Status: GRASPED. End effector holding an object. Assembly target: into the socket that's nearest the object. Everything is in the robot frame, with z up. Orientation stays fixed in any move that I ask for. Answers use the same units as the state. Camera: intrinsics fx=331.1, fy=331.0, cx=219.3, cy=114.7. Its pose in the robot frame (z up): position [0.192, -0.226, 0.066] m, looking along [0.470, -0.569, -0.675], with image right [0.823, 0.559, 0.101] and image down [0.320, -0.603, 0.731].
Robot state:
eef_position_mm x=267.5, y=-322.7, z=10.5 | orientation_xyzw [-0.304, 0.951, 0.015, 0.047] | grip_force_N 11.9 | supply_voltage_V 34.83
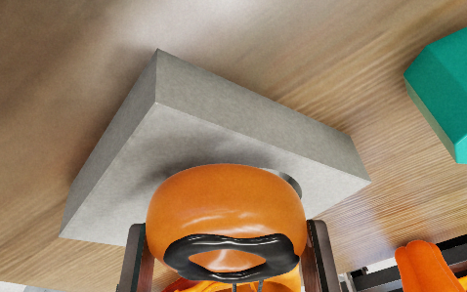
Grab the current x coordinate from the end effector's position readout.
267.5 mm
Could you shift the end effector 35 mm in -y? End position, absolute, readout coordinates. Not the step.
x=267.5, y=-357.7, z=10.5
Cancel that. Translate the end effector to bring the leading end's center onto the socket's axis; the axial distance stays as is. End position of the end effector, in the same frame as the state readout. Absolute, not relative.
x=287.5, y=-338.3, z=10.5
